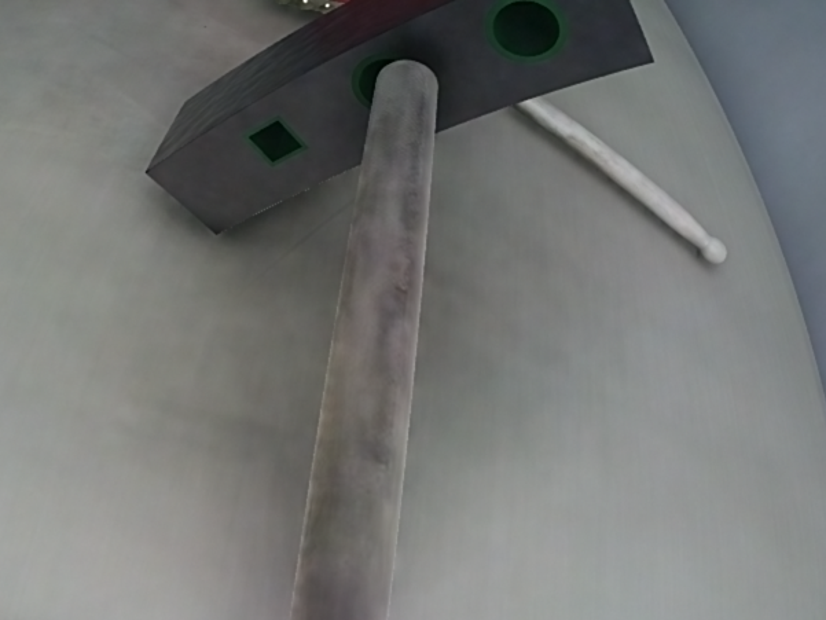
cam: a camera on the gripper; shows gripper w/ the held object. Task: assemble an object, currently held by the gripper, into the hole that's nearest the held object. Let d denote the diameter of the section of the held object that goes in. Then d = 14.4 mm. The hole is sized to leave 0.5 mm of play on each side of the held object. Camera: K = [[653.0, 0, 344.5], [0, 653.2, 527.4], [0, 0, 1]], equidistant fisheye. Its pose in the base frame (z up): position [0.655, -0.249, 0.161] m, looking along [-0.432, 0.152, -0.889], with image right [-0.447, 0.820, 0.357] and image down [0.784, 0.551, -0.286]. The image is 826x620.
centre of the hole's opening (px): (389, 84)
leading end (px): (407, 79)
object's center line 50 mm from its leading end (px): (389, 226)
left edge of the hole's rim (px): (358, 79)
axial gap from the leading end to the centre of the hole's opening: 6 mm
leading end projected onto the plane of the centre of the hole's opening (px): (409, 67)
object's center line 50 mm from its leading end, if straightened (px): (386, 207)

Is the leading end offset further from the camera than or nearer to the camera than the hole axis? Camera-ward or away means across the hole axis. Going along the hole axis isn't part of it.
nearer

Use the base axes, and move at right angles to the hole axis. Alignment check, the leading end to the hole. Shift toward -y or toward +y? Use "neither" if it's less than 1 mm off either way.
-y

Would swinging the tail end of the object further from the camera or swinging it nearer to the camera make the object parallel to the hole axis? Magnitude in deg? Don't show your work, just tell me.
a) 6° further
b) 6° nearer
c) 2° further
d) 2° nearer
b

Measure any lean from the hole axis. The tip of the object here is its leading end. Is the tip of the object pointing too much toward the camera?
Yes

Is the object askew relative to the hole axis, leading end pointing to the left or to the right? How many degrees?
left, 1°

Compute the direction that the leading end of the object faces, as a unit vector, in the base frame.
[-0.92, -0.38, 0.09]

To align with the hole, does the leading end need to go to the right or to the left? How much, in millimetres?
left, 4 mm

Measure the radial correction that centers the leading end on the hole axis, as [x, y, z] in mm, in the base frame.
[0.8, -2.1, -7.1]

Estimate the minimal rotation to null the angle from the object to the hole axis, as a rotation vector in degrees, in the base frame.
[2, -5, -3]
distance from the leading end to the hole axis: 7 mm
